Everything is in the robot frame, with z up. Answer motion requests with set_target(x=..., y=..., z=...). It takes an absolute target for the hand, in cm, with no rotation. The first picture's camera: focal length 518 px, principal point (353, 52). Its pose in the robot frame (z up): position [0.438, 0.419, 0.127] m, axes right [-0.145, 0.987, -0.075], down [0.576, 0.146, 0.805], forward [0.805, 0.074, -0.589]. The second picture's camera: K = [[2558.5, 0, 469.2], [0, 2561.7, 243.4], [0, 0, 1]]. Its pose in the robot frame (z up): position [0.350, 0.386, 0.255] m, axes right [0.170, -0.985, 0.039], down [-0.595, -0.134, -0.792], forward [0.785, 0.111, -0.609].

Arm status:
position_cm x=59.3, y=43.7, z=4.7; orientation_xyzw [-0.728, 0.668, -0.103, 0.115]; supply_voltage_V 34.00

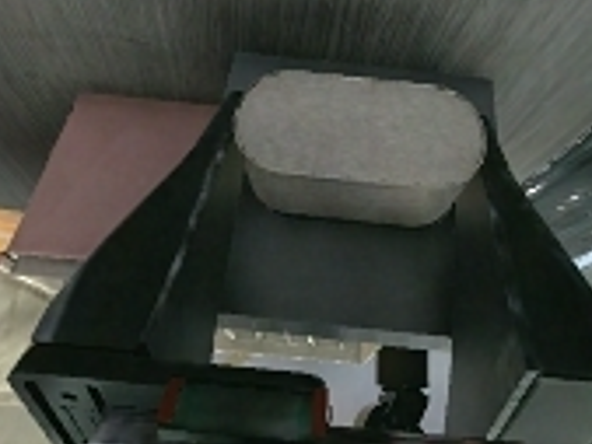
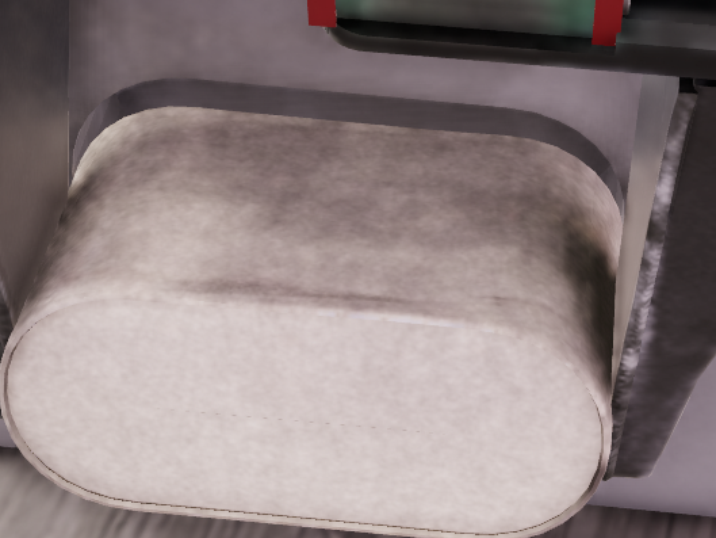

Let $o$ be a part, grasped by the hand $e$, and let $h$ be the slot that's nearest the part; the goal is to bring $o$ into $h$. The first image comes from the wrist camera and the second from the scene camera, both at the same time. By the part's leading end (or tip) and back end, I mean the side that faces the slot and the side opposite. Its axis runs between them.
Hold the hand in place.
set_target(x=59.3, y=43.7, z=4.7)
